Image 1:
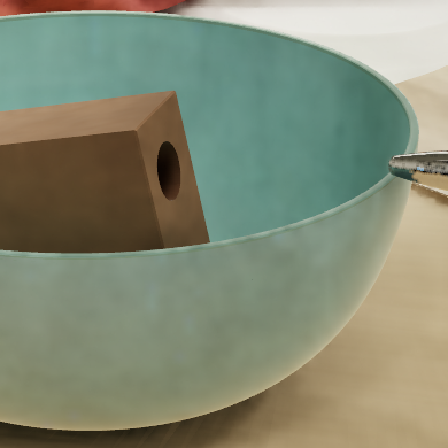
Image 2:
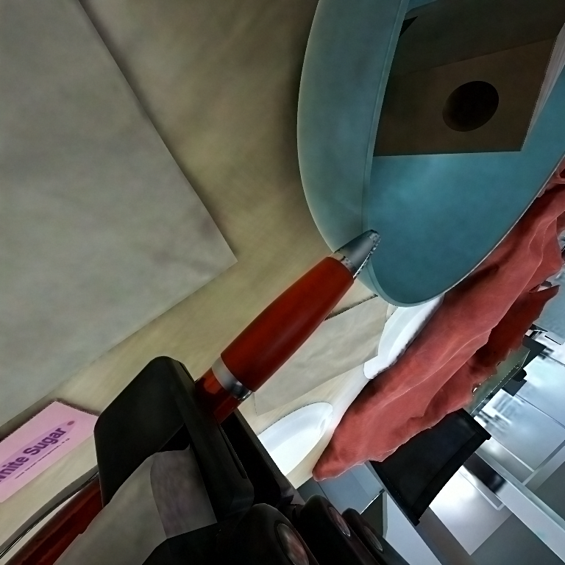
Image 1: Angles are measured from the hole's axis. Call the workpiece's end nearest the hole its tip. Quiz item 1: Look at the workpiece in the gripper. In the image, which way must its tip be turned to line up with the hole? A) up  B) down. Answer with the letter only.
B
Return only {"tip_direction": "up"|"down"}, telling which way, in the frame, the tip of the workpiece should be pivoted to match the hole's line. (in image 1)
{"tip_direction": "down"}
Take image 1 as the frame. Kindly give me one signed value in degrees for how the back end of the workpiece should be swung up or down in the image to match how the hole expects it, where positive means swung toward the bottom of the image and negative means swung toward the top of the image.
-11°
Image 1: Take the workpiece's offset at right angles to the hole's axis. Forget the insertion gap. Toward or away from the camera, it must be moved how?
Toward the camera
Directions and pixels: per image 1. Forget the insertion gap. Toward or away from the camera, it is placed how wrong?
Too far away from the camera
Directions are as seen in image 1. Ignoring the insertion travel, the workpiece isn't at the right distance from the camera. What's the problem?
It's too far from the camera.
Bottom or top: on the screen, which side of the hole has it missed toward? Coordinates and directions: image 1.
bottom
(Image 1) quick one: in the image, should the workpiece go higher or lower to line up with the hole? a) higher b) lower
a
